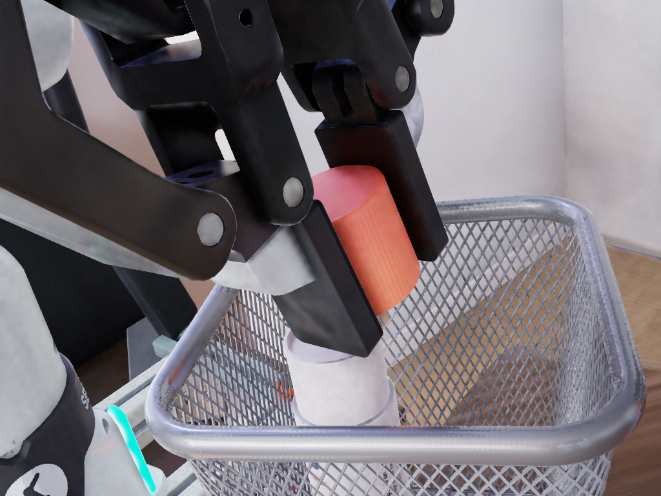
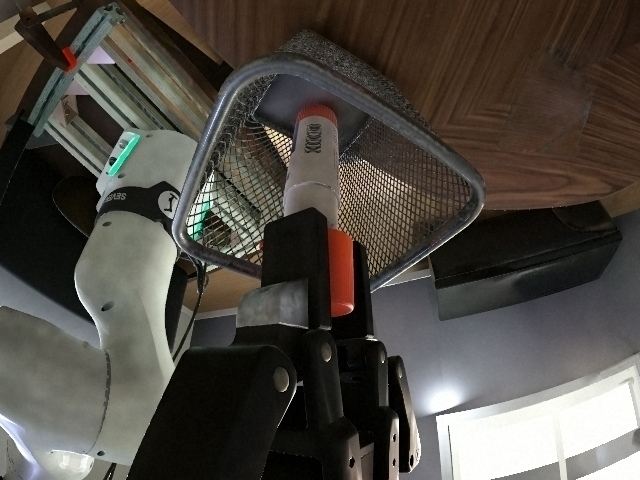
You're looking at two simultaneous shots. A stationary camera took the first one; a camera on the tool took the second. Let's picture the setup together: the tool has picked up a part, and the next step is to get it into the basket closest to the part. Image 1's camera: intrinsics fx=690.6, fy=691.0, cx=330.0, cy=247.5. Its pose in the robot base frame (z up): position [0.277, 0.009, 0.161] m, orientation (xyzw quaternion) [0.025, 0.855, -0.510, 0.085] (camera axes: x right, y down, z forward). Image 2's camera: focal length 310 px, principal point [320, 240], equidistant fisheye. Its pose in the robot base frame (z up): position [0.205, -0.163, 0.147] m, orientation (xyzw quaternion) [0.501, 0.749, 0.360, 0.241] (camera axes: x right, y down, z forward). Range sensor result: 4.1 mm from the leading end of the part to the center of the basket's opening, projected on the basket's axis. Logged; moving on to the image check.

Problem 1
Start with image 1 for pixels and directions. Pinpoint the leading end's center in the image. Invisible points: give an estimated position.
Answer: [365, 284]
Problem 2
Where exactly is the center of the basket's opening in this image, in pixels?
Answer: [393, 291]
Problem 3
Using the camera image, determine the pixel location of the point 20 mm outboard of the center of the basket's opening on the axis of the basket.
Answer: [381, 217]
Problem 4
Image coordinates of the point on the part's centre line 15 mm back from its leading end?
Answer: [342, 233]
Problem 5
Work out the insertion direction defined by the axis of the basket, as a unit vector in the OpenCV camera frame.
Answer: [0.17, 0.87, 0.46]
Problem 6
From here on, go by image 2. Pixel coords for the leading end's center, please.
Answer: [316, 243]
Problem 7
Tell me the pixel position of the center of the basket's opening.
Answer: [317, 223]
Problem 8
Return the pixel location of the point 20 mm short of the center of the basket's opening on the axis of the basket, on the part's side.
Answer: [317, 270]
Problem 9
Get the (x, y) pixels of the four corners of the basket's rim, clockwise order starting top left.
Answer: [252, 54], [488, 197], [347, 302], [175, 248]
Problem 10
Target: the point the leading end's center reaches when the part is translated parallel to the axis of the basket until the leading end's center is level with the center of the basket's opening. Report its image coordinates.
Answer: [316, 234]
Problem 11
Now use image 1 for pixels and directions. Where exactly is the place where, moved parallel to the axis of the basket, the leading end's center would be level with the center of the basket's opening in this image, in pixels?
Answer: [368, 299]
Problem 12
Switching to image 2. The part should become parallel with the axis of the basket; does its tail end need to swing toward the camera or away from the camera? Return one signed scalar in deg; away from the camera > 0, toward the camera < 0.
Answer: -12
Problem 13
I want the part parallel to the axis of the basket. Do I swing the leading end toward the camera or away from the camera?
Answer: away
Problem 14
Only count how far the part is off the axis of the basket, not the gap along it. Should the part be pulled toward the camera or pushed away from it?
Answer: pulled
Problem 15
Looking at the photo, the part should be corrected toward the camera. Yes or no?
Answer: Yes
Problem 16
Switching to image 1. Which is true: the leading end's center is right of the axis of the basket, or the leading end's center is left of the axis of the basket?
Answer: left
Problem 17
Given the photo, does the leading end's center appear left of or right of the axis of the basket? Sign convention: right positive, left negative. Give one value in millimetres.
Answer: -6.1
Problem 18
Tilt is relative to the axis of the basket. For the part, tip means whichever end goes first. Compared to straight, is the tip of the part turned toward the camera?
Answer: No
